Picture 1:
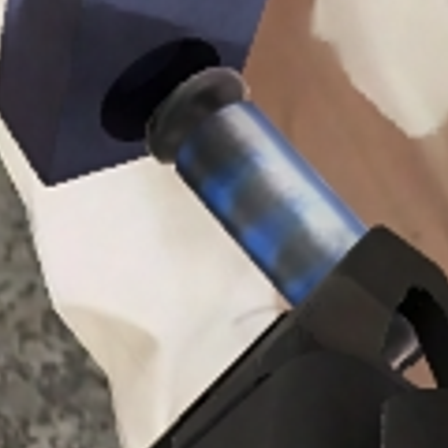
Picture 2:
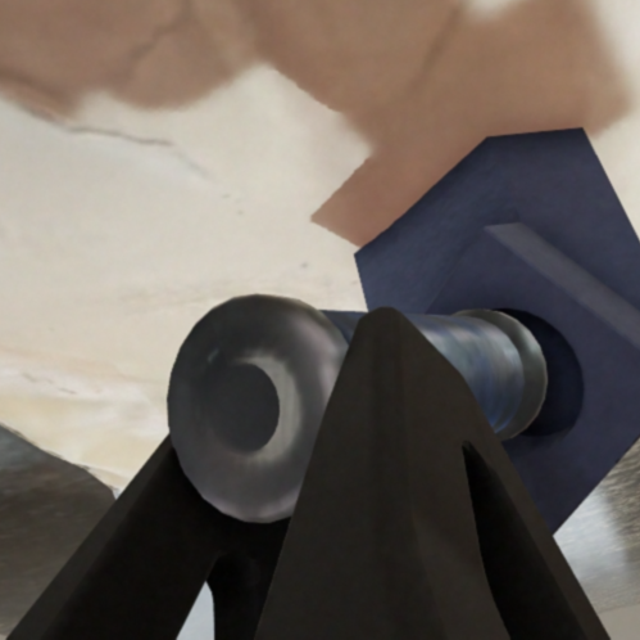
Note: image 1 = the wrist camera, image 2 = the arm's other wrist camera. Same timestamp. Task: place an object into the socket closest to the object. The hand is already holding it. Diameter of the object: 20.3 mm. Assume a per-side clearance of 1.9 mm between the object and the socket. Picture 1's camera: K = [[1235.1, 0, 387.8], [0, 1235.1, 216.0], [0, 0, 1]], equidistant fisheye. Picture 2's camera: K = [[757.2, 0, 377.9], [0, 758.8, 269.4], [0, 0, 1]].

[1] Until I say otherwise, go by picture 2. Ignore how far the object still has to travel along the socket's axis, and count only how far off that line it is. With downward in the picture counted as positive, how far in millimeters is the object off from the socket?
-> -2.0 mm

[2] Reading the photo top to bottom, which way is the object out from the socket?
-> Toward the top

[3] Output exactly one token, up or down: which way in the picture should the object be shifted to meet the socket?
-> down

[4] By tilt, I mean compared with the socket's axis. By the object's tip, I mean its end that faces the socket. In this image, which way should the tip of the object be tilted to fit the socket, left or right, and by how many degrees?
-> Left, 4 degrees

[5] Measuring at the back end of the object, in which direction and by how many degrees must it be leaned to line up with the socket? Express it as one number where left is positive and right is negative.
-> -4°

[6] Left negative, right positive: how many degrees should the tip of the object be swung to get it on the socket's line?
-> -4°

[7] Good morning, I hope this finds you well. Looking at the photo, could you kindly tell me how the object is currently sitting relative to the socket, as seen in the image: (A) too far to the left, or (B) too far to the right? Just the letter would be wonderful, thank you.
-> A

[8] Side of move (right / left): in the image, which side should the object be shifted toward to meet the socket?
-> Right

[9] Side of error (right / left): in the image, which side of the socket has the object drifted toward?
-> Left

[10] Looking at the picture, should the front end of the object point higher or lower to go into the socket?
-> higher
